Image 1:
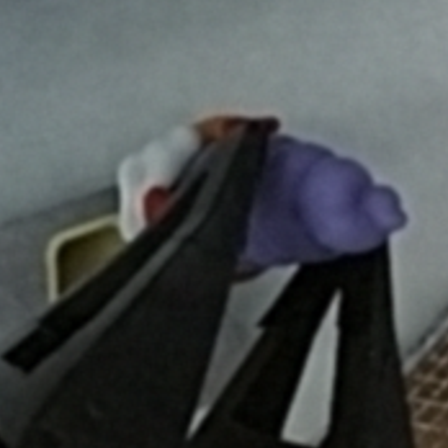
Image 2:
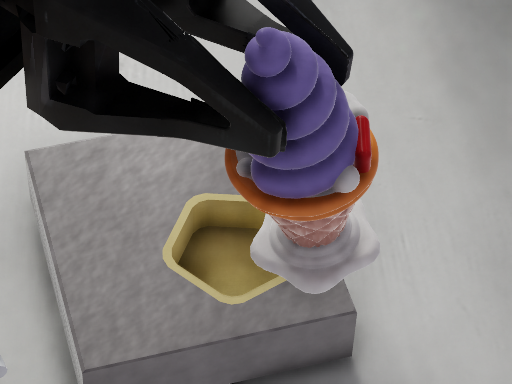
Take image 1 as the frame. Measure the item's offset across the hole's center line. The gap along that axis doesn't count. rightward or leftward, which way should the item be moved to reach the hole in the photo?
leftward
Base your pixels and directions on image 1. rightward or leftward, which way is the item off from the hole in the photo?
rightward
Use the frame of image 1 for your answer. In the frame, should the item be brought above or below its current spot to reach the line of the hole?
Below
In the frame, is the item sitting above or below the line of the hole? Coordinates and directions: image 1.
Above
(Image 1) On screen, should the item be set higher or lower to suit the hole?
lower
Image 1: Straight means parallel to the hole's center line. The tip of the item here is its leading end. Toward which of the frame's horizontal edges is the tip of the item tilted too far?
Toward the top edge
